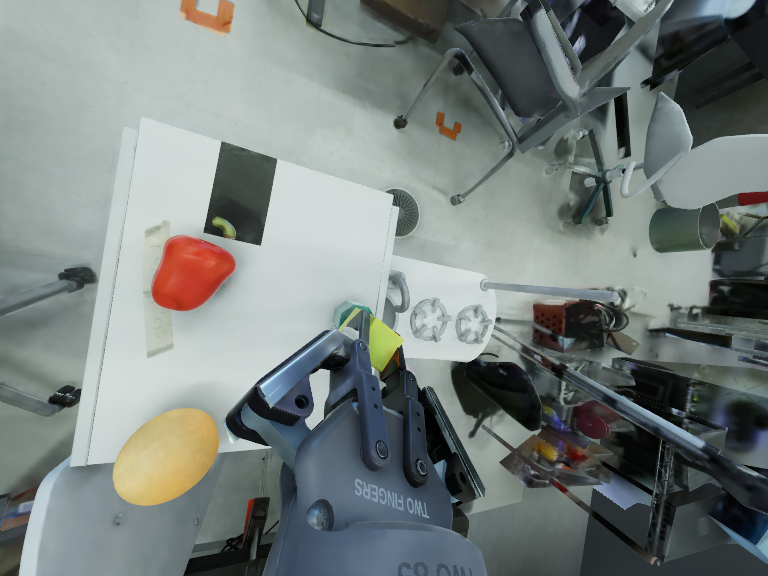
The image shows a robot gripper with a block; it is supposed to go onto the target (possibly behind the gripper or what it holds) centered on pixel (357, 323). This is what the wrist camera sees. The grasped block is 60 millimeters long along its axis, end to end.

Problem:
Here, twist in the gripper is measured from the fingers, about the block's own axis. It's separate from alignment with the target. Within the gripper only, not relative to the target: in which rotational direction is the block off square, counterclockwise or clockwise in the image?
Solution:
Clockwise
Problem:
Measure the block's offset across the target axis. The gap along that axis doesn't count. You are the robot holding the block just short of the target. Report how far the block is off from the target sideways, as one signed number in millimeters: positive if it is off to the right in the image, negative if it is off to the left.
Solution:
-2.7 mm
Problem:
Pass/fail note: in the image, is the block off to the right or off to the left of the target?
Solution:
Off to the left
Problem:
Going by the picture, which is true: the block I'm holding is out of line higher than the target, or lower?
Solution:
lower
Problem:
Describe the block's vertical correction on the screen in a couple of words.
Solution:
Move it up
